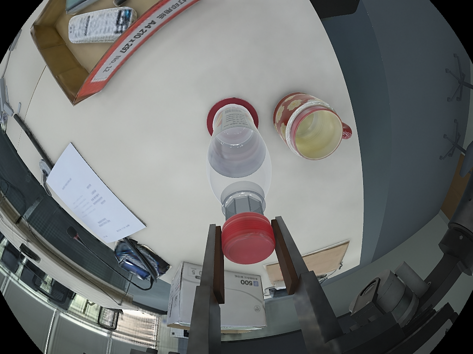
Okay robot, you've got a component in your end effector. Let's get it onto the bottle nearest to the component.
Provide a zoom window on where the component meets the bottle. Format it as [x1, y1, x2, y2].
[220, 180, 320, 280]
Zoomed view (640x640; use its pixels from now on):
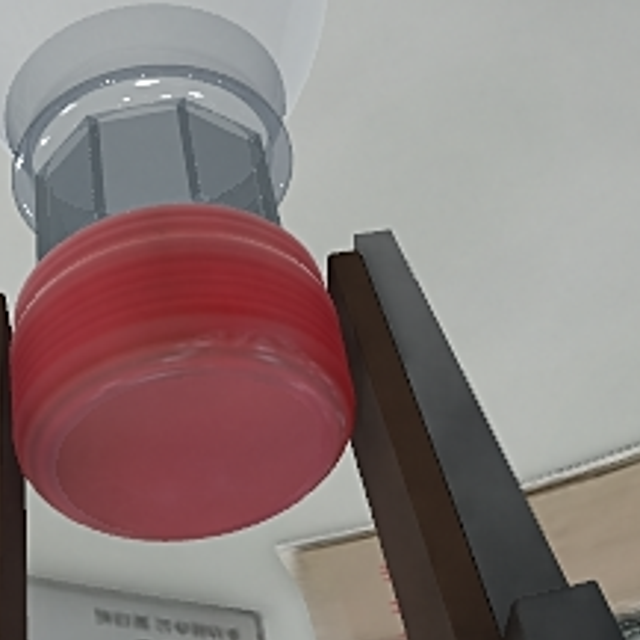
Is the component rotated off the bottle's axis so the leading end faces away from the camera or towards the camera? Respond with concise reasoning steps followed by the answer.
If it were straight, the component would be seen about 52° from end-on
It's seen about 46° from end-on
Its rear end leans 52 - 46 = 6° towards the camera, so its leading end points away from the camera
Answer: Away
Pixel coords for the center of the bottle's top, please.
(167,283)
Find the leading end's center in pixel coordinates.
(170,319)
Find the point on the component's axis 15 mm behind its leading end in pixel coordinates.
(186,434)
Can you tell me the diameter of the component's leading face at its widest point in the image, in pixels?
312 px
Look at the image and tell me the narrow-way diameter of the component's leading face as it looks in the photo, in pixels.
216 px
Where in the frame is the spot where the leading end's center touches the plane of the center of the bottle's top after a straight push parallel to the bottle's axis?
(166,287)
